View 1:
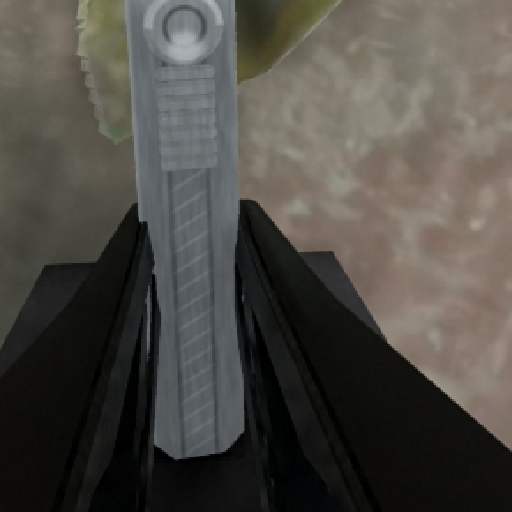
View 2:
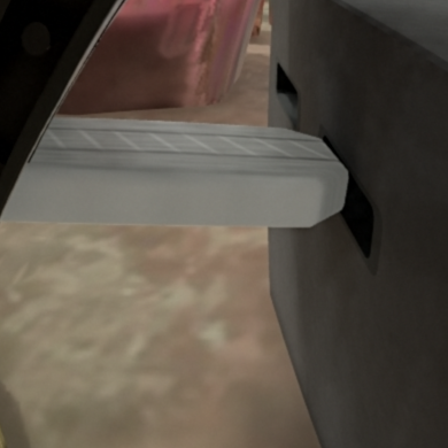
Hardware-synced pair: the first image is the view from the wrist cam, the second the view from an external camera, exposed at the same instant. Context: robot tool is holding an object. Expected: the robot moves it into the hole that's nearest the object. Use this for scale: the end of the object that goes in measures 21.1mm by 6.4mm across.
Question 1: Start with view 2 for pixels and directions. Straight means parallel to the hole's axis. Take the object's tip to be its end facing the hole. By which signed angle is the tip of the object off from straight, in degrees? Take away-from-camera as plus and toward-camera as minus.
+2°
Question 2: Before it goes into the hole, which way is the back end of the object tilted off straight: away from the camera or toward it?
The back end is tilted 2° toward the camera.
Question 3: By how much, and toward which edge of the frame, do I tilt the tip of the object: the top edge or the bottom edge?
7° toward the top edge
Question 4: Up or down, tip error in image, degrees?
Down 7°
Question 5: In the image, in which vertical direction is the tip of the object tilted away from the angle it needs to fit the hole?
Down
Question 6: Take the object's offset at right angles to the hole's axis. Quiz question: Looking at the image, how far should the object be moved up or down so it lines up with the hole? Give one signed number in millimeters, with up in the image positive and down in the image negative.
-2 mm
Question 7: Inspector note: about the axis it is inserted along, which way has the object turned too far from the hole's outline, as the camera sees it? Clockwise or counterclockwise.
counterclockwise
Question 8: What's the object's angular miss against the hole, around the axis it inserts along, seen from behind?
6 degrees counterclockwise
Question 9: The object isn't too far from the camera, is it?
Yes, it is.
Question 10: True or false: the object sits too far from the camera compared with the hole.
True
